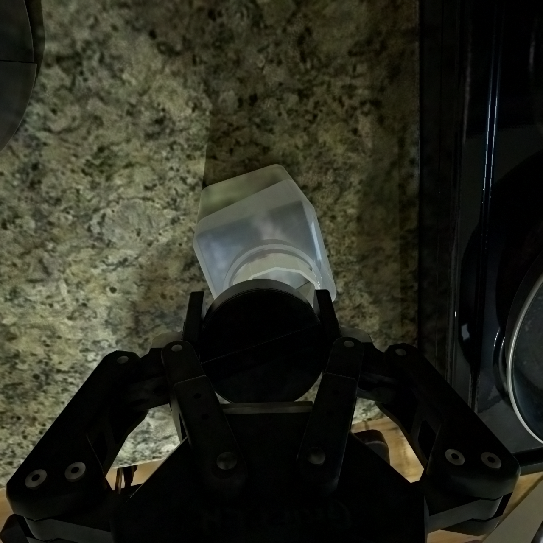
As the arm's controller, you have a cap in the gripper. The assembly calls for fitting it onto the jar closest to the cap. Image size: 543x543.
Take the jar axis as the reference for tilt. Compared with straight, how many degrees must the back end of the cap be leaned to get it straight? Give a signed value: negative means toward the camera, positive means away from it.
+10°

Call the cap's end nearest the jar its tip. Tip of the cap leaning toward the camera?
No

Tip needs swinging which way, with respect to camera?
Toward the camera.

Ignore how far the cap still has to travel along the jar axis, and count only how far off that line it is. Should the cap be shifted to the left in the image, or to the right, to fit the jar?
It should be shifted to the right.
